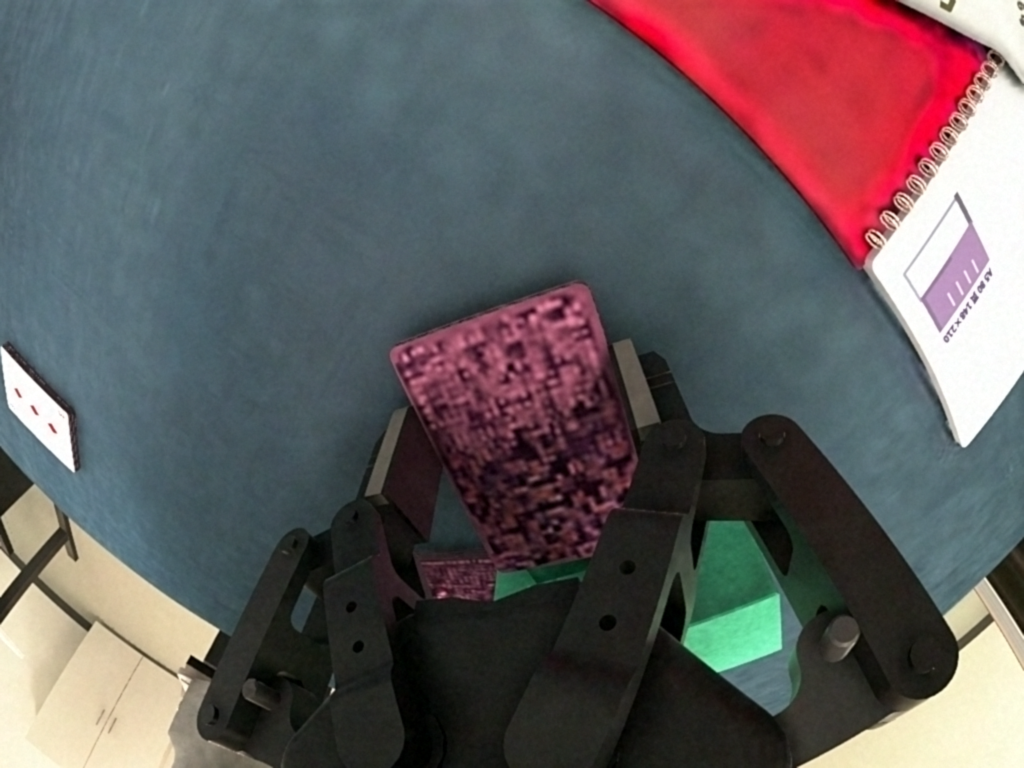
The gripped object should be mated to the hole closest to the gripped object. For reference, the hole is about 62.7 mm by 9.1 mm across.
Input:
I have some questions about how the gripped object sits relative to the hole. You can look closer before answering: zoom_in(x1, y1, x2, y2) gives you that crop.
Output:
zoom_in(380, 240, 790, 650)
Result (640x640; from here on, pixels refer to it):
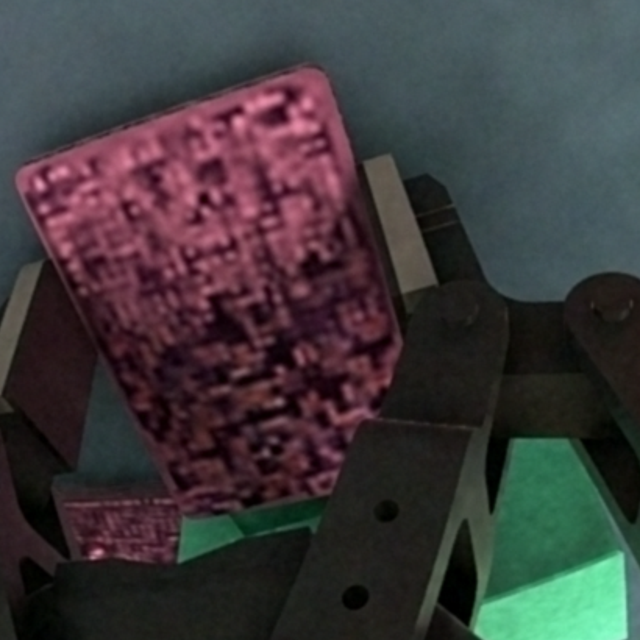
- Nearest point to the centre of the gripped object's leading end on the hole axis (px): [338, 474]
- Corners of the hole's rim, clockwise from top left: [227, 513], [472, 435], [481, 462], [226, 541]
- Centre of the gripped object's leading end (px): [308, 490]
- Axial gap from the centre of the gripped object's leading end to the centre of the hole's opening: 7.2 mm
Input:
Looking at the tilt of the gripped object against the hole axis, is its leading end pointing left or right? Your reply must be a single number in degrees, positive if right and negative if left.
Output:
-7
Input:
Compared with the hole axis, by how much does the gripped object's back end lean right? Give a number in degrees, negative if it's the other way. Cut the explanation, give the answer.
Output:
7
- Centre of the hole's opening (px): [348, 492]
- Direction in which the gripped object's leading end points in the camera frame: [0.35, 0.88, 0.32]
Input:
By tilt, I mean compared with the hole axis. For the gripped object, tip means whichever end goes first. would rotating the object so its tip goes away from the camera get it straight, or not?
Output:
yes
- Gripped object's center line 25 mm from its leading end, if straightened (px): [265, 417]
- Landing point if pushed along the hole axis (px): [319, 508]
